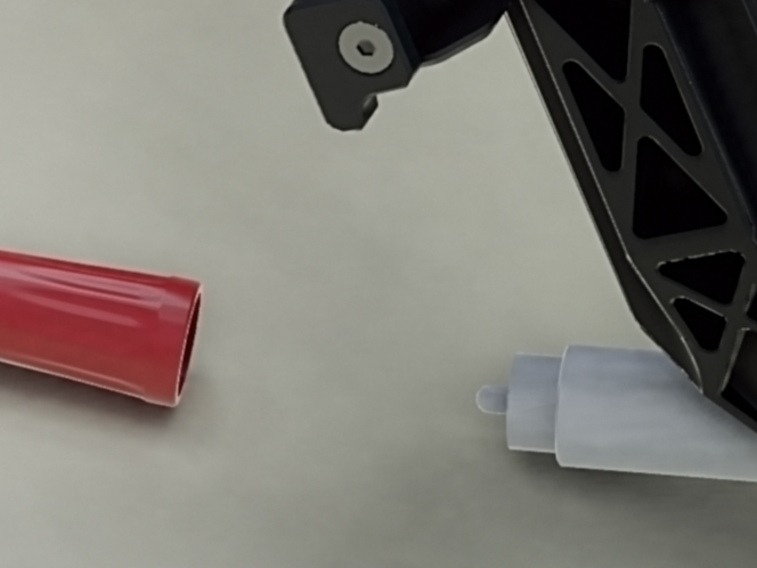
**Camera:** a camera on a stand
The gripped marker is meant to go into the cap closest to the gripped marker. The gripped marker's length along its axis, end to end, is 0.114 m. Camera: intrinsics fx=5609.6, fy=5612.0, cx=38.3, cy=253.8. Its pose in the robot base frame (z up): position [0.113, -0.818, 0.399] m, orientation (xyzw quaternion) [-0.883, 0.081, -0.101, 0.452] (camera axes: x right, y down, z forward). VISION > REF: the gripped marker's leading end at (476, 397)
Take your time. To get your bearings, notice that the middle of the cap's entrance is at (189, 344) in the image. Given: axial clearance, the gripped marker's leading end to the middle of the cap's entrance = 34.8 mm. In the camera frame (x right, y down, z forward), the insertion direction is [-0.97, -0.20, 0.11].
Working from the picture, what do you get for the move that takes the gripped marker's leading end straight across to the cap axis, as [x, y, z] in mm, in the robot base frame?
[-1.4, -2.8, 1.2]
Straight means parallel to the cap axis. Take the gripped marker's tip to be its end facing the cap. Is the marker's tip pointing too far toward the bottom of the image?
Yes
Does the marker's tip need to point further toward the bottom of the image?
No
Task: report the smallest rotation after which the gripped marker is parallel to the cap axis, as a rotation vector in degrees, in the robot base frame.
[4, 9, 1]
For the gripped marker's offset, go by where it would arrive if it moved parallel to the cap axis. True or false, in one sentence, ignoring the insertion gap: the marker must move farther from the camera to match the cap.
False, it must not move farther from the camera.
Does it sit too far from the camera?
Yes.
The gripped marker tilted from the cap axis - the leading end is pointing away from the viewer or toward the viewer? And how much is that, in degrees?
Away, 6 degrees
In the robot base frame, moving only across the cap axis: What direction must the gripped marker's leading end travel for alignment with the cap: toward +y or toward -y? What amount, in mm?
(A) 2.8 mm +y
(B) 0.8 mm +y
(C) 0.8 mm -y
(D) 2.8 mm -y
D
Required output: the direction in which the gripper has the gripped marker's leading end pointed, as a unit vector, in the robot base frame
[-0.88, 0.44, -0.17]
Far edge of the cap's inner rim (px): (193, 345)
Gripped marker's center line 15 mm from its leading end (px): (601, 407)
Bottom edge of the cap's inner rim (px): (177, 397)
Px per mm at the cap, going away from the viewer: 0.7
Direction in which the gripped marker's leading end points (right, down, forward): [-0.97, -0.07, 0.22]
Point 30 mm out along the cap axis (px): (434, 396)
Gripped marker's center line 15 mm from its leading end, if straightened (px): (599, 424)
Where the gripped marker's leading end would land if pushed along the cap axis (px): (192, 337)
